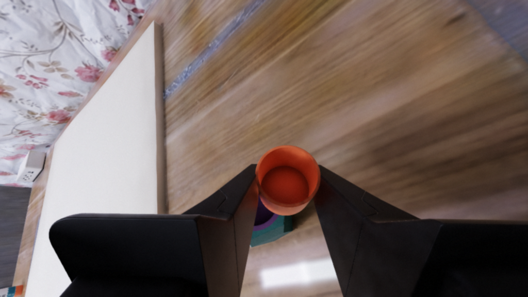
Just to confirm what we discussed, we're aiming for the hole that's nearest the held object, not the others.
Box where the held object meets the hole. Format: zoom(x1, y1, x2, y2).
zoom(230, 110, 400, 280)
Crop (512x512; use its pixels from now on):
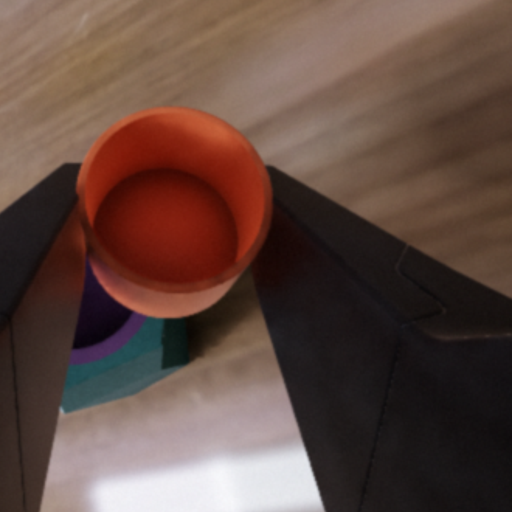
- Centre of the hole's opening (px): (72, 278)
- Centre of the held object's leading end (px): (164, 238)
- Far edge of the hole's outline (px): (67, 216)
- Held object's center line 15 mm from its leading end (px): (169, 213)
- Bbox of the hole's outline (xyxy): [4, 216, 141, 349]
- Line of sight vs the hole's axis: 22°
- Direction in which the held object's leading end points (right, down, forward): [0.03, 0.44, 0.90]
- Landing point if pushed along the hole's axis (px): (160, 301)

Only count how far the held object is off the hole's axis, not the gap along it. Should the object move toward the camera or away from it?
away

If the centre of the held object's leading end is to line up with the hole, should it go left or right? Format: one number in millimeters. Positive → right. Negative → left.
-19.5

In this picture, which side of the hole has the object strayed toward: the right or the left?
It has strayed toward the right.

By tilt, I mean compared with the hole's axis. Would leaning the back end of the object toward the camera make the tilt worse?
Yes

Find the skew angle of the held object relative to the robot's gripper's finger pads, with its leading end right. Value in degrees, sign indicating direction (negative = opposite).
1
